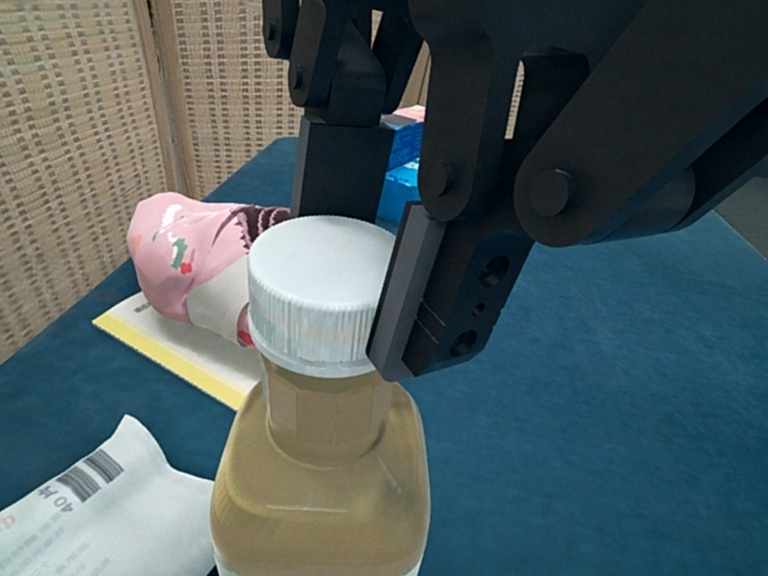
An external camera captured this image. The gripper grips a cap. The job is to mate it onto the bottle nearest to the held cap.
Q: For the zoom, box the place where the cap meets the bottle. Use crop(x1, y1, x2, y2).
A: crop(190, 200, 450, 460)
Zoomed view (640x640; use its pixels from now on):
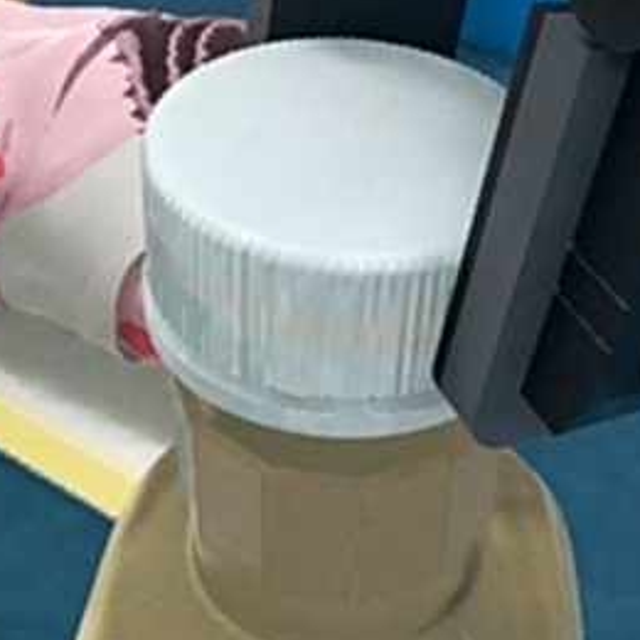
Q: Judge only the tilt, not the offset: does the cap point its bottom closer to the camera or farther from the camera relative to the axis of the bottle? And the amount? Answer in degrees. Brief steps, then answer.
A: If it were straight, the cap would be seen about 51° from end-on
It's seen about 49° from end-on
Its top leans 51 - 49 = 2° closer to the camera, so its bottom points farther from the camera
Answer: 2 degrees farther
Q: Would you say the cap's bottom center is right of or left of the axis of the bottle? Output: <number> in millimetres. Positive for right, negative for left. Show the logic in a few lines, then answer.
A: Bottom at [344, 291], bottle at [346, 359]
Gap along the axis ≈ 3.7 mm
Pushed straight on, it lands at [343, 320]
Its miss has a component of 4.8 px left
Scale that way ≈ 10.34 px/mm
Offset = 4.8 / 10.34 = 0.5 mm
Answer: -0.5
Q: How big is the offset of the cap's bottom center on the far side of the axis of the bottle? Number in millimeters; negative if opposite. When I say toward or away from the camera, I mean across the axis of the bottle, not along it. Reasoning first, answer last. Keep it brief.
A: Bottom at [344, 291], bottle at [346, 359]
Gap along the axis ≈ 3.7 mm
Pushed straight on, it lands at [343, 320]
Its miss has a component of 38.8 px farther from the camera
Scale that way ≈ 6.81 px/mm
Offset = 38.8 / 6.81 = 5.7 mm
Answer: 5.7
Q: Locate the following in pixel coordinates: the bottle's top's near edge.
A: [341, 489]
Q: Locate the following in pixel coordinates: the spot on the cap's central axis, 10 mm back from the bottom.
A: [351, 210]
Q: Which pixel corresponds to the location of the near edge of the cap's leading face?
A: [337, 441]
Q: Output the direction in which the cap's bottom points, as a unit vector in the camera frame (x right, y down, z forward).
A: [-0.13, 0.79, 0.60]
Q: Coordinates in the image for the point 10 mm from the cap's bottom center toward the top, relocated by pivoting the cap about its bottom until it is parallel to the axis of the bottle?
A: [348, 207]
